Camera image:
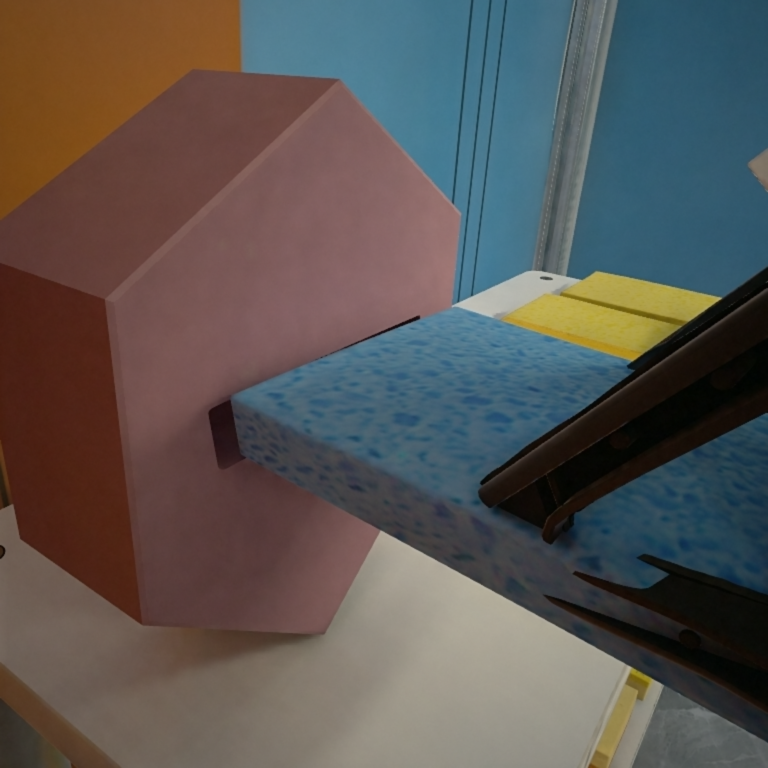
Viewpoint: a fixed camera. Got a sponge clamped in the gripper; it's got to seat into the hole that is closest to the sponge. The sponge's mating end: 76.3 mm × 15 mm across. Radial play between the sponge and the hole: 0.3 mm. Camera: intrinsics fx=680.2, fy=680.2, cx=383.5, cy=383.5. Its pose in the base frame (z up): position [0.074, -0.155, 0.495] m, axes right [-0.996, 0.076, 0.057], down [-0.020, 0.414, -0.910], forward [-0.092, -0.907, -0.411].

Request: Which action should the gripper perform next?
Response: Swing the sponge's back end 3° up in the image and 2° farther from the camera, pivoting on its leading end. Move the sponge 4.7 mm down in the image and 2.2 mm farther from the camera. Then guide it straight in.

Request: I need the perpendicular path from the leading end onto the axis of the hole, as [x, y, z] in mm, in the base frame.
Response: [0.2, 0.3, -5.2]

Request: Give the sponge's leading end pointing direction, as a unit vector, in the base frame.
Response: [0.74, -0.68, 0.02]

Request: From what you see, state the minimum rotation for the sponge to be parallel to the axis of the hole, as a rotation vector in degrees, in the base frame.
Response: [1, 1, 3]

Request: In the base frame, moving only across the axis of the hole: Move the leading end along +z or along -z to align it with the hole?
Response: -z
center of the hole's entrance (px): (333, 382)
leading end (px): (357, 368)
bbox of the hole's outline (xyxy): [210, 313, 421, 475]
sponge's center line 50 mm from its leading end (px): (556, 448)
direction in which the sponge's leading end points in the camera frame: [-0.78, -0.32, 0.54]
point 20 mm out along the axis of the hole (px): (403, 406)
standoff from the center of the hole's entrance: 6.6 mm
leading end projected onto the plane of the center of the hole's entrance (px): (334, 361)
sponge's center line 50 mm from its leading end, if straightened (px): (564, 437)
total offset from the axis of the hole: 5.2 mm
